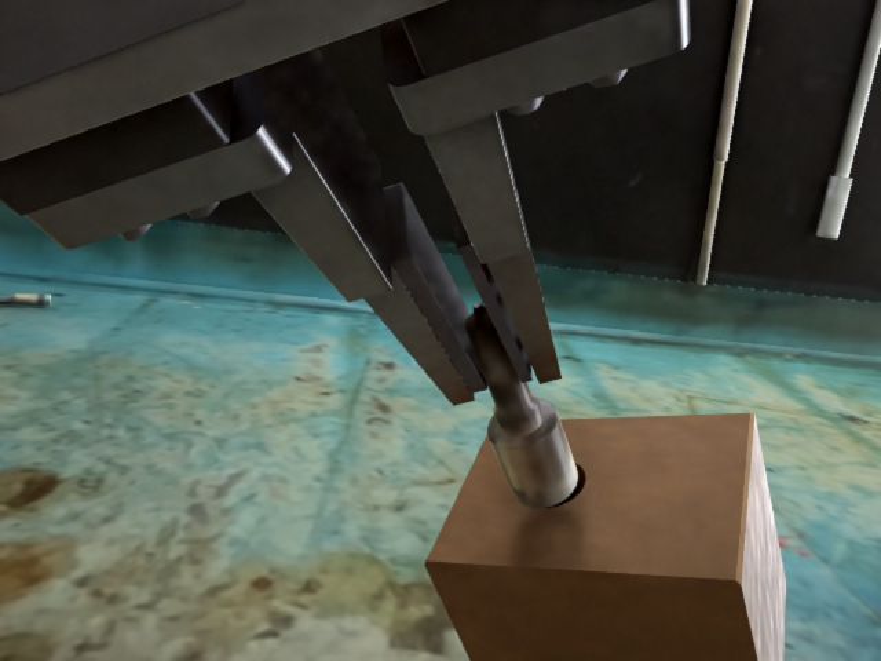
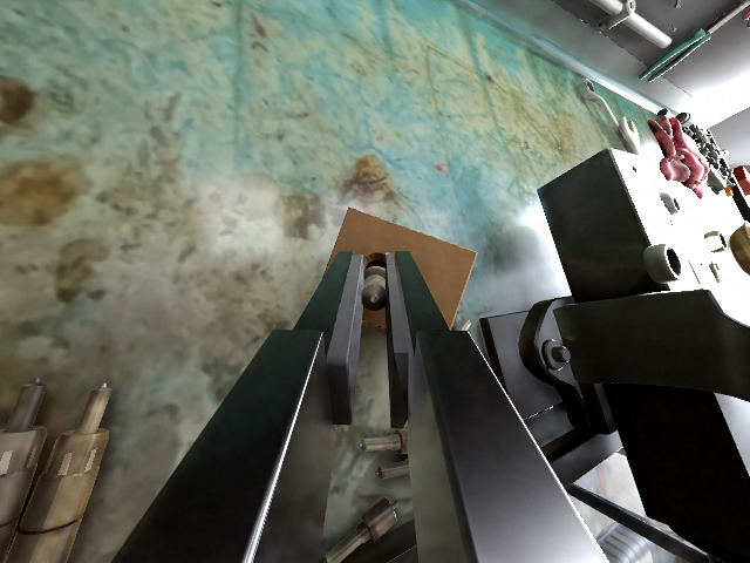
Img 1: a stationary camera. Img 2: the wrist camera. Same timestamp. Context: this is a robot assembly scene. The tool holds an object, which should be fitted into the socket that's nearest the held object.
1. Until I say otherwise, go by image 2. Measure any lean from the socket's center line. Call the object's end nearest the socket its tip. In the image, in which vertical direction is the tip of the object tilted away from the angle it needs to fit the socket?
Up
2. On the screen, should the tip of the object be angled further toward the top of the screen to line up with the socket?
No
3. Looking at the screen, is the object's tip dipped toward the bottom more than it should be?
No
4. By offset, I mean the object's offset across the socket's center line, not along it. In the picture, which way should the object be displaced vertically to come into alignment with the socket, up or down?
Up
